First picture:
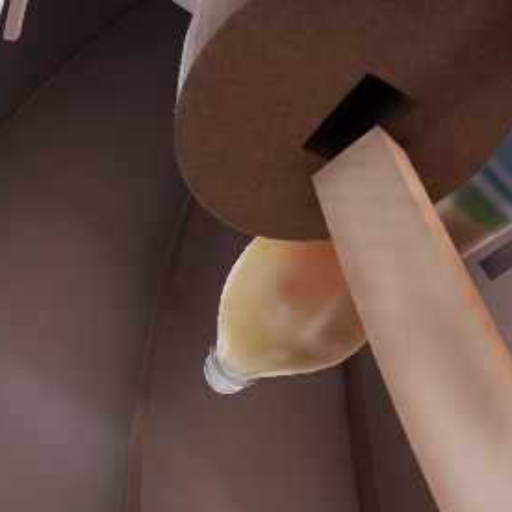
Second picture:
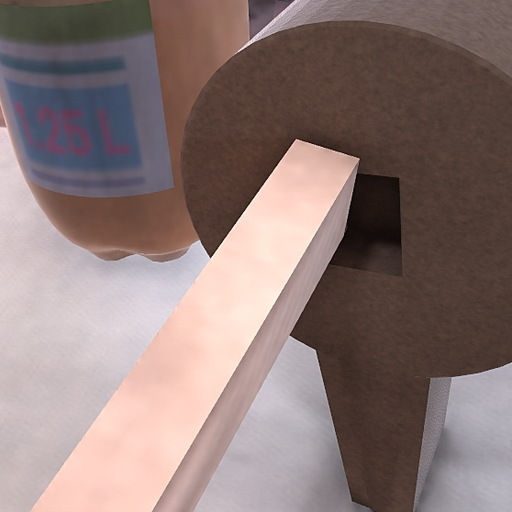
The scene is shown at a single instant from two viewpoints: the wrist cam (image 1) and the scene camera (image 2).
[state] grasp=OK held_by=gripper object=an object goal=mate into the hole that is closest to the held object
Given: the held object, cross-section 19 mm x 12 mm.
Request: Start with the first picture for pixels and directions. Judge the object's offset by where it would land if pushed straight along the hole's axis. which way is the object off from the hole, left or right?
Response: left
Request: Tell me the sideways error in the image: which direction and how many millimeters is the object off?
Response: Left, 3.0 mm
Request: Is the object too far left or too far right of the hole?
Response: left
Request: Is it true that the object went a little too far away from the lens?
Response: Yes
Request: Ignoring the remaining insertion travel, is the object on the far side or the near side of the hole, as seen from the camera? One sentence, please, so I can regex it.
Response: It is on the far side.
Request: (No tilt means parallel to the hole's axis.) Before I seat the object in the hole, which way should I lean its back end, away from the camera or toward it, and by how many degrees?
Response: Away from the camera, by 2 degrees.
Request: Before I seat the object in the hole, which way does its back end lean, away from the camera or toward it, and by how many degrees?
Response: Toward the camera, by 2 degrees.
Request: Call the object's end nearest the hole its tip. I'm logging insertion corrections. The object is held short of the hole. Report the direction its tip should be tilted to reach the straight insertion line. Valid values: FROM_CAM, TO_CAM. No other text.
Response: TO_CAM
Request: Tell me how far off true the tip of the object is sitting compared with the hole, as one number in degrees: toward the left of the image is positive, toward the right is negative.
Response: 3°
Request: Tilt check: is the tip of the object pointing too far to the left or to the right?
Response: left
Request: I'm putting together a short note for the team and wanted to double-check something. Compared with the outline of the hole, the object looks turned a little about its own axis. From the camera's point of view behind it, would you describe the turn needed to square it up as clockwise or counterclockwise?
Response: Counterclockwise
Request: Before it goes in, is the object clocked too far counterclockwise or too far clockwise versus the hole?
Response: clockwise
